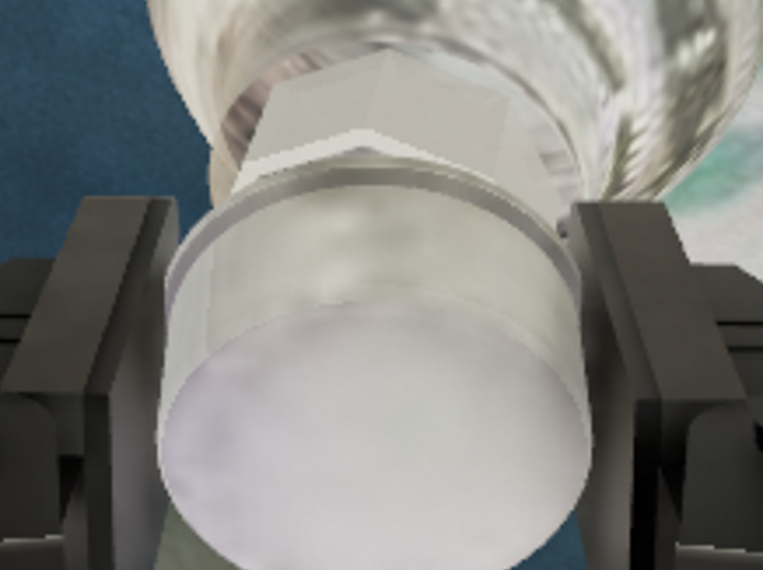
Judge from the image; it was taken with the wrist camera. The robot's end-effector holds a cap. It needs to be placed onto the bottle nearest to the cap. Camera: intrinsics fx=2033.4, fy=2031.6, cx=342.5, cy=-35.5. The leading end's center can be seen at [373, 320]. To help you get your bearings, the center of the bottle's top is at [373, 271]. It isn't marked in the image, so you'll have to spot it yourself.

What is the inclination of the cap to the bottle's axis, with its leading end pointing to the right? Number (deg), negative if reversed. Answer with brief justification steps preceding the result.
Leading end at [373, 320]
10 mm back along its center line: [373, 419]
If it were straight, that would be at [349, 413]
The difference has a component of 24.5 px to the right
At about 14.42 px/mm, that's 24.5 / 14.42 = 1.7 mm
Its tail end leans asin(1.7 / 10) = 10° that way, so its leading end points to the left
So: -10
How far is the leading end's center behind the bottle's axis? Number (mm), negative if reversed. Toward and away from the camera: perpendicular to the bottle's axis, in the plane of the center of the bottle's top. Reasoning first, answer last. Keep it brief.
Leading end at [373, 320], bottle at [373, 271]
Gap along the axis ≈ 3.5 mm
Pushed straight on, it lands at [381, 290]
Its miss has a component of 16.4 px away from the viewer
Scale that way ≈ 10.32 px/mm
Offset = 16.4 / 10.32 = 1.6 mm
So: 1.6
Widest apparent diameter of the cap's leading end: 427 px
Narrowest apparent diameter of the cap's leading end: 317 px
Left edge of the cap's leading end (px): [161, 288]
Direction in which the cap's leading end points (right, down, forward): [0.02, -0.55, 0.84]
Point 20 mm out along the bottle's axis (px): [323, 459]
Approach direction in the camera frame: [0.18, -0.50, 0.85]
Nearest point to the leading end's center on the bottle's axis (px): [365, 301]
